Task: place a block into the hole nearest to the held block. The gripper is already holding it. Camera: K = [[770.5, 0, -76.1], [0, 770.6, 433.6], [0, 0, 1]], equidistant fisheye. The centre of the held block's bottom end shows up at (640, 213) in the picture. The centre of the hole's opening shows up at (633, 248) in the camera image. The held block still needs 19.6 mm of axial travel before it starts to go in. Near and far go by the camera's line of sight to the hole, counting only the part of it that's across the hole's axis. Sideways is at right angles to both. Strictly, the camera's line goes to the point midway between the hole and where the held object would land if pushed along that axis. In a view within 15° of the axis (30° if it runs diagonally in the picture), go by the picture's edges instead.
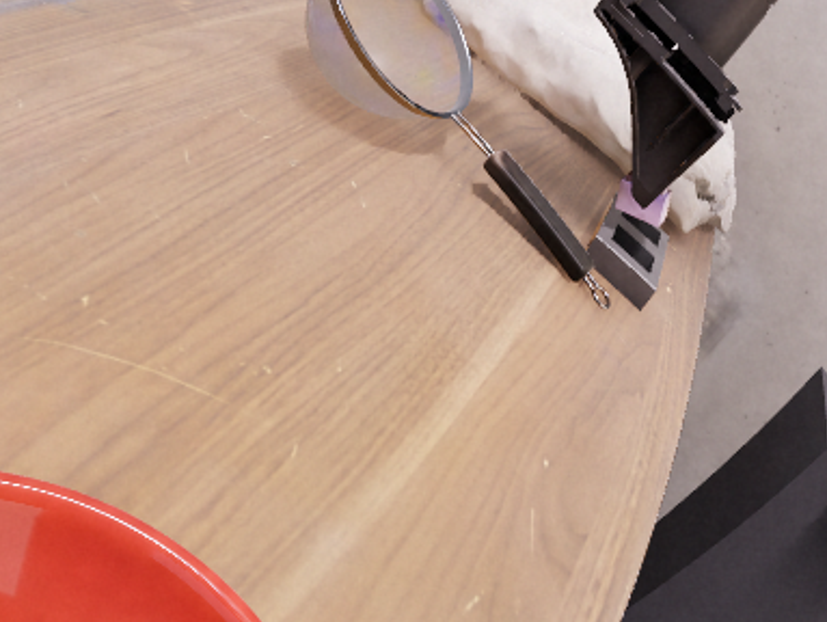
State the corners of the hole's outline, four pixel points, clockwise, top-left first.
(617, 223), (655, 257), (650, 274), (611, 239)

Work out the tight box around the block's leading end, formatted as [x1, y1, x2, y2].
[614, 199, 665, 227]

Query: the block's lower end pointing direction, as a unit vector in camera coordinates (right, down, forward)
[0.12, 0.79, 0.60]

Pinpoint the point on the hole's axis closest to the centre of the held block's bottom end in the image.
(649, 225)

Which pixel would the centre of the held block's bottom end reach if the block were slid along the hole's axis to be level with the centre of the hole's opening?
(625, 235)

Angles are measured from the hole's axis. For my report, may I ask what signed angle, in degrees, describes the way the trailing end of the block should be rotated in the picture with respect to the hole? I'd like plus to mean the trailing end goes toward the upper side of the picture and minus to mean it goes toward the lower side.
-20°

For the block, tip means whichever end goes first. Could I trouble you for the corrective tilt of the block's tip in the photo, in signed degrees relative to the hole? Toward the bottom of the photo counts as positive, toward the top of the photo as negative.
-20°

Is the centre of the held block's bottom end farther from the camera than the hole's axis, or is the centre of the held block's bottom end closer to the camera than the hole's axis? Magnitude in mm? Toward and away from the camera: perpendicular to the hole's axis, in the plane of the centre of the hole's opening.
Unclear from this view: probably between 4 mm closer and 15 mm farther. I'd look again from closer, or from another side.
